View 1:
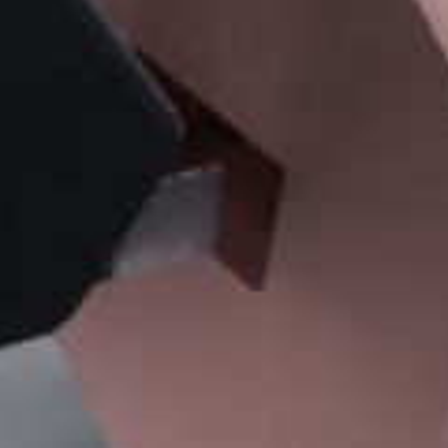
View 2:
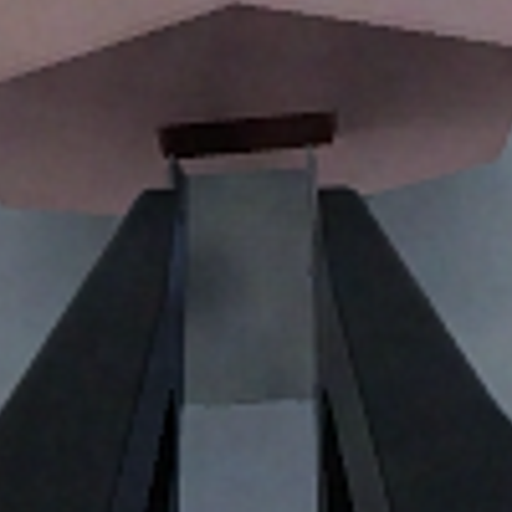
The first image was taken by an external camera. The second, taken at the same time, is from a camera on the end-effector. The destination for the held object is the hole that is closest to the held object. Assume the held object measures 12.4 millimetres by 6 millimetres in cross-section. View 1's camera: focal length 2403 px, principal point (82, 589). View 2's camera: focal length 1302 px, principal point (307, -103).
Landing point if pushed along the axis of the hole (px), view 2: (242, 135)
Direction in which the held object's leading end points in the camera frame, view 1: [0.85, -0.27, 0.45]
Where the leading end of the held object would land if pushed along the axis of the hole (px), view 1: (191, 161)
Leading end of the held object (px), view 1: (159, 171)
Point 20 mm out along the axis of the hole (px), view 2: (266, 373)
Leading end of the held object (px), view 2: (244, 162)
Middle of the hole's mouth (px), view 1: (195, 169)
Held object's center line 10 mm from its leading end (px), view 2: (245, 278)
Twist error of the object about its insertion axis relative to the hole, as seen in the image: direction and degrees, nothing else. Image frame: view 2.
counterclockwise 7°
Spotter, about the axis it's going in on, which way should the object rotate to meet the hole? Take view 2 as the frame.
Clockwise
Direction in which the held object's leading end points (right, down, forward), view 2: [-0.03, -0.86, 0.51]
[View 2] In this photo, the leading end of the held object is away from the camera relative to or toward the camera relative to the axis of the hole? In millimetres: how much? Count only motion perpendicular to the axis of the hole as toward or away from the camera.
0.3 mm toward
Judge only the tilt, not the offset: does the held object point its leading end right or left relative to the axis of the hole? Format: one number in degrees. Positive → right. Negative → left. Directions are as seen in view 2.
4
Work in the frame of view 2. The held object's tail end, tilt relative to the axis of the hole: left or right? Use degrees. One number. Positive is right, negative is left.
-4
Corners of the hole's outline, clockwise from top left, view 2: (154, 126), (337, 110), (334, 145), (163, 160)
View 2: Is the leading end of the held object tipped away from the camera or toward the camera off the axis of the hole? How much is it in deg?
1° away
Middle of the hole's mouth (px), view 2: (247, 136)
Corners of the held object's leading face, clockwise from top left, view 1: (108, 84), (221, 168), (212, 260), (102, 173)
